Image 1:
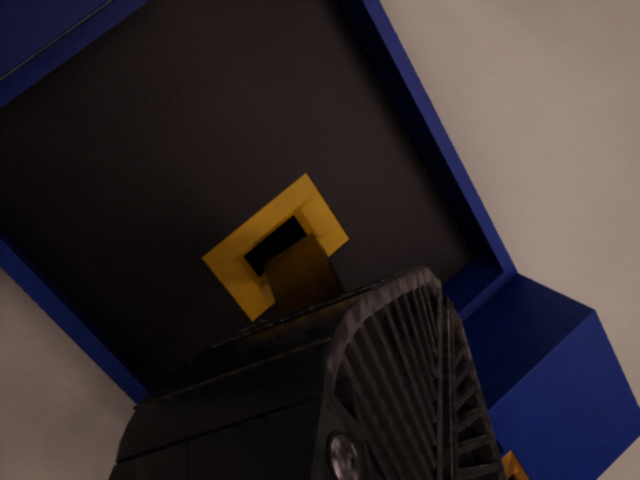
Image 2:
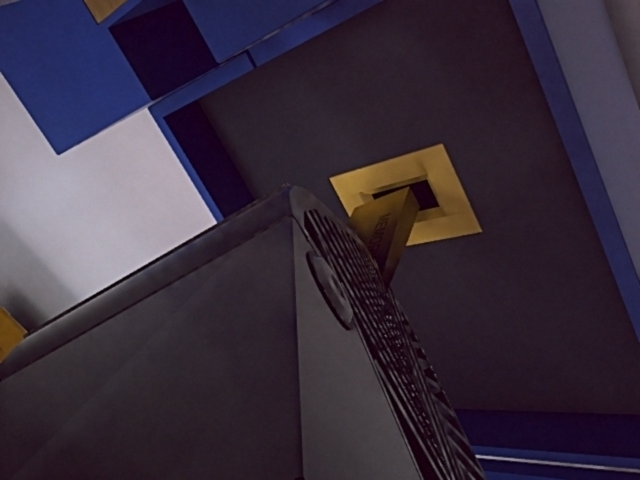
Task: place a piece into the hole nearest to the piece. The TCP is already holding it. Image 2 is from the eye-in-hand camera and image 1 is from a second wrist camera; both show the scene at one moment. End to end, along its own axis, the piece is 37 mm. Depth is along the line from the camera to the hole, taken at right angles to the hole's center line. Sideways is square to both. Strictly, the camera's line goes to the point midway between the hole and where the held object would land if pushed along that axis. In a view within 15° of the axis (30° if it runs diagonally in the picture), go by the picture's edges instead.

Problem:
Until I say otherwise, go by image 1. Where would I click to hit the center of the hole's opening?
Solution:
[279, 248]

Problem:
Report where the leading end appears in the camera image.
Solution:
[293, 256]

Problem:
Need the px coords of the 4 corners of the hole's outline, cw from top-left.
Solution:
[239, 258], [298, 210], [317, 238], [260, 286]

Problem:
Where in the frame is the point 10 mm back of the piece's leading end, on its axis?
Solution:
[303, 280]

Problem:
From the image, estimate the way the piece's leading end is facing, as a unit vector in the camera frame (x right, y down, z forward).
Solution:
[-0.21, -0.42, 0.88]

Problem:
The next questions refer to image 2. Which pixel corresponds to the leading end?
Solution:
[386, 207]

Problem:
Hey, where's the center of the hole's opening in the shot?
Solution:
[401, 204]

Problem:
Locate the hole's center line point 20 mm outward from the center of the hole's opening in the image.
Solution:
[351, 263]

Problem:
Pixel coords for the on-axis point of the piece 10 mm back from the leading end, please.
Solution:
[375, 233]

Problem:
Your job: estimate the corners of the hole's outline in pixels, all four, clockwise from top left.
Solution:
[361, 194], [426, 177], [443, 214], [379, 227]

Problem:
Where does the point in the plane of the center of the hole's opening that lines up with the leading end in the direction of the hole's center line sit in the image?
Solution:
[394, 198]

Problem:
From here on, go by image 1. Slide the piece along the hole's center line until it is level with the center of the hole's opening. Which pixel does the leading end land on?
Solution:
[286, 251]

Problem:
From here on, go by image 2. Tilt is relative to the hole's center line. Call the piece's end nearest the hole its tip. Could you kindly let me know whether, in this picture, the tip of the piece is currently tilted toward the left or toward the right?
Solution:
The tip is tilted toward the left.

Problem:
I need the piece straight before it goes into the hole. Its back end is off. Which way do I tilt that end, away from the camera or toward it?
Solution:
Away from the camera.

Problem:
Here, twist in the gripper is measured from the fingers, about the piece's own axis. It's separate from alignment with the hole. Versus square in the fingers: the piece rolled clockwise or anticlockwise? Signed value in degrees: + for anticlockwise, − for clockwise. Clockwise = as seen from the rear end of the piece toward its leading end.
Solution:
-1

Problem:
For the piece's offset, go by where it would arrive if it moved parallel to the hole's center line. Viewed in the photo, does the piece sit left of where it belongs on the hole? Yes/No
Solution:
Yes

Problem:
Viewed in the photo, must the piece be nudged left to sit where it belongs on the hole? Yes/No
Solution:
No
